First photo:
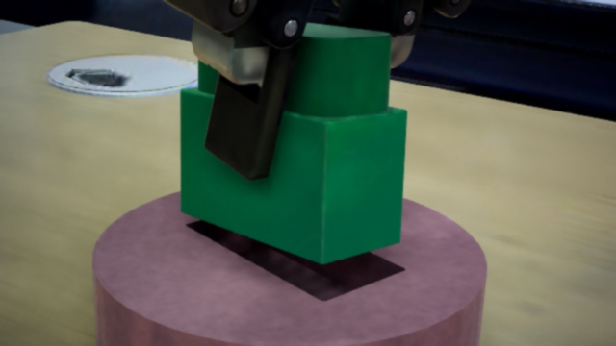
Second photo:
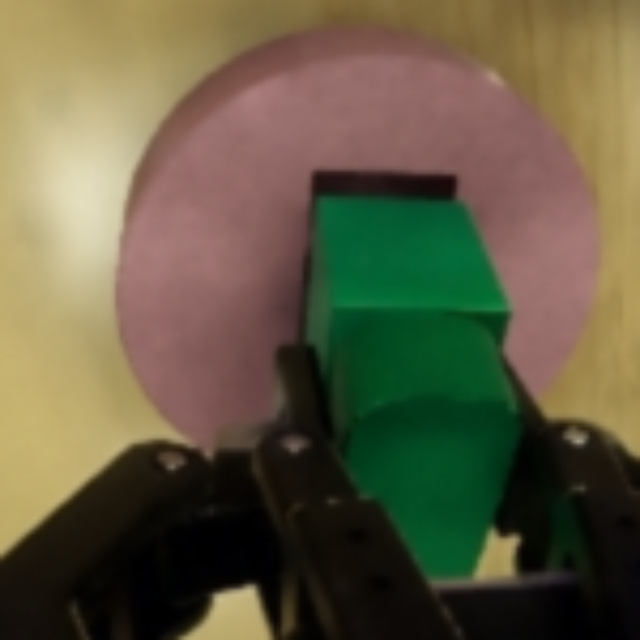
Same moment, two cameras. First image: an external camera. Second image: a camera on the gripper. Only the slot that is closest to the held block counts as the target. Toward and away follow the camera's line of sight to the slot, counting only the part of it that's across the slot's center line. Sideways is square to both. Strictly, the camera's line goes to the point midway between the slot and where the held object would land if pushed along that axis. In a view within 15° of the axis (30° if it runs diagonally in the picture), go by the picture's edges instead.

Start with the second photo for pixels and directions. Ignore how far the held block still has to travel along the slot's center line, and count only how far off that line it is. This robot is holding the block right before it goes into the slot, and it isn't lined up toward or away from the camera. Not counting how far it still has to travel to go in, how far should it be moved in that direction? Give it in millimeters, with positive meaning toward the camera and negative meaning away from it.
+1.9 mm
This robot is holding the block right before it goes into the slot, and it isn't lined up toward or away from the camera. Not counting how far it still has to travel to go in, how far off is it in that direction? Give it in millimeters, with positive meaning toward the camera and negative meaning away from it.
-1.9 mm
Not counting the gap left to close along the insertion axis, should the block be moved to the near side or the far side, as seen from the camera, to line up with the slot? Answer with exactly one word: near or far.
near
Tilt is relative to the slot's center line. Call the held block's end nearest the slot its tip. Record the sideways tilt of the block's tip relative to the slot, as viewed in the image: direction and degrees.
Right, 6°
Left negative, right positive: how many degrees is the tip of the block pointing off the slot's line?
6°
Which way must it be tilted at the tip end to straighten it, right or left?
left
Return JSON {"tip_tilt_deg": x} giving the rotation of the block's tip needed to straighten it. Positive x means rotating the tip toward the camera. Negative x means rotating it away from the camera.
{"tip_tilt_deg": -3}
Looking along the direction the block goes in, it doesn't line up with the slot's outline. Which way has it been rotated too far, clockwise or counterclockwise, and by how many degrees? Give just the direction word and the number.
counterclockwise 2
